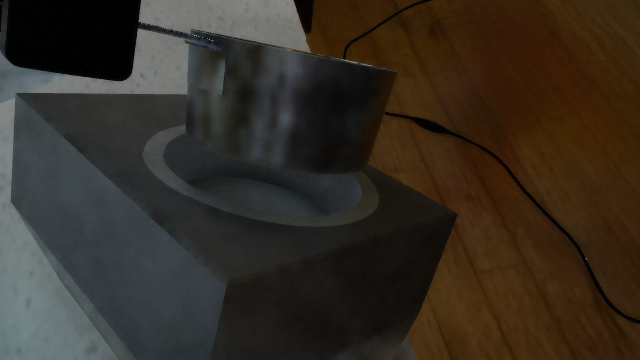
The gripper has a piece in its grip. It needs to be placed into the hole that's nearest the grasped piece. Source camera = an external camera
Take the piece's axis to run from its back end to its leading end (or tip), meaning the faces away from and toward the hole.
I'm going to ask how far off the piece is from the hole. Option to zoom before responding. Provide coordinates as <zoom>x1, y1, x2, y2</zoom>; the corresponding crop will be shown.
<zoom>70, 0, 430, 360</zoom>
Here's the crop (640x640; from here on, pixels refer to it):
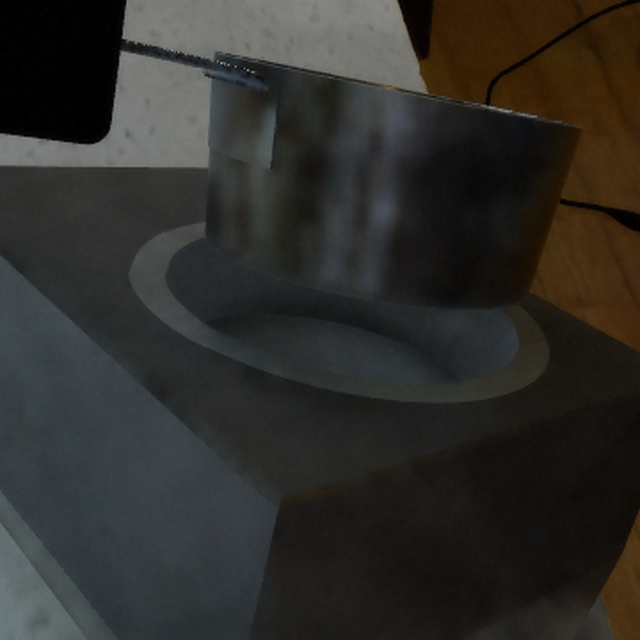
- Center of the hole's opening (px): [347, 297]
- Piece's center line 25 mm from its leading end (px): [398, 106]
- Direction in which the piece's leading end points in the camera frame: [-0.20, 0.95, 0.23]
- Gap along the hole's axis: 5 mm
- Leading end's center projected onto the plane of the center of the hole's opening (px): [362, 294]
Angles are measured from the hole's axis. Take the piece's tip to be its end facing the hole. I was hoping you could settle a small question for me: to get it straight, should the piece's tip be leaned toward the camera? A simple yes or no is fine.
No
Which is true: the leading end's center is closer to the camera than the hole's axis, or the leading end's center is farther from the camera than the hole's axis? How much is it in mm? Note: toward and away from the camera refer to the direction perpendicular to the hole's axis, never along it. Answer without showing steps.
Farther, 3 mm
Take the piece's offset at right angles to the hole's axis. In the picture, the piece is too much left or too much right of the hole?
Too much right
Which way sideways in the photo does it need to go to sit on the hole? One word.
left
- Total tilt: 9°
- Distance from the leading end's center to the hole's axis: 4 mm
